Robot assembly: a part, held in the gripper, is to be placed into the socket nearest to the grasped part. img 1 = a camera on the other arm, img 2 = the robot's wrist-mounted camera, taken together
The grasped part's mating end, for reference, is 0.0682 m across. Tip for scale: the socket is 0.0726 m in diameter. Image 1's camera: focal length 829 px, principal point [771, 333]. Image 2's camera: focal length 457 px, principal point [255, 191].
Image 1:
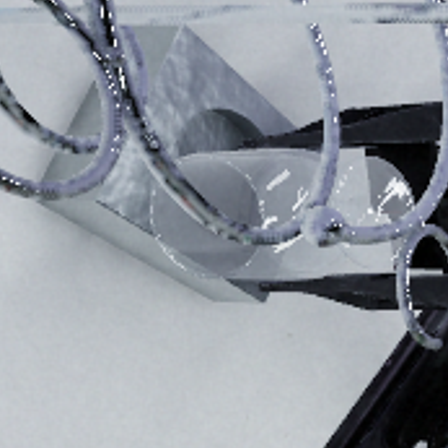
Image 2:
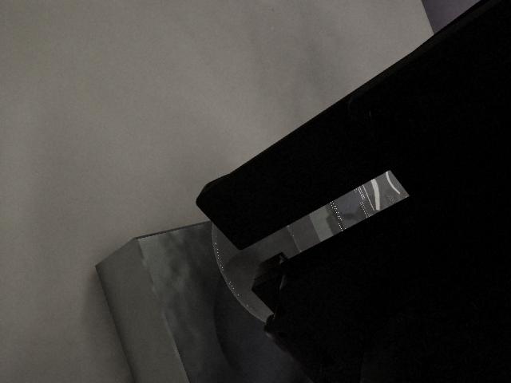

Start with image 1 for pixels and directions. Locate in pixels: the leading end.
[211, 216]
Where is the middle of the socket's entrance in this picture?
[228, 174]
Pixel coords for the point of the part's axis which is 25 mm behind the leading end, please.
[246, 216]
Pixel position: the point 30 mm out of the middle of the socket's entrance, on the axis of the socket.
[274, 175]
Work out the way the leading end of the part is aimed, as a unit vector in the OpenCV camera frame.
[-0.95, -0.02, 0.30]
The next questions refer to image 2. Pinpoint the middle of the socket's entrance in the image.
[276, 320]
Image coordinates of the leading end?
[263, 256]
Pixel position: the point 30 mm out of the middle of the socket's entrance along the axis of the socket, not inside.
[323, 303]
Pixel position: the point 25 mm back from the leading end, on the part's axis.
[304, 235]
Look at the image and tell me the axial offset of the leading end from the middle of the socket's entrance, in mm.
5
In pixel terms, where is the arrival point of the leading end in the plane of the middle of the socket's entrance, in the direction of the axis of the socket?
[257, 259]
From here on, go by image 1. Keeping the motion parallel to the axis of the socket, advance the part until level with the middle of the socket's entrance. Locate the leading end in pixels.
[203, 216]
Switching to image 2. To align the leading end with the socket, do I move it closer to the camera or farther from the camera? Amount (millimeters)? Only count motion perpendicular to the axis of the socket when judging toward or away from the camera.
4 mm closer
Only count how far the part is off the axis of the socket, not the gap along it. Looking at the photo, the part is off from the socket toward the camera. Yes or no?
No
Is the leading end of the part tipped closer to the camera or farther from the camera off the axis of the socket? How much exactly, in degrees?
7° closer
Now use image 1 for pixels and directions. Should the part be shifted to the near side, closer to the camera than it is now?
No
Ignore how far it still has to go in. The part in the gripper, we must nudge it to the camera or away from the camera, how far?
Away from the camera, 19 mm.
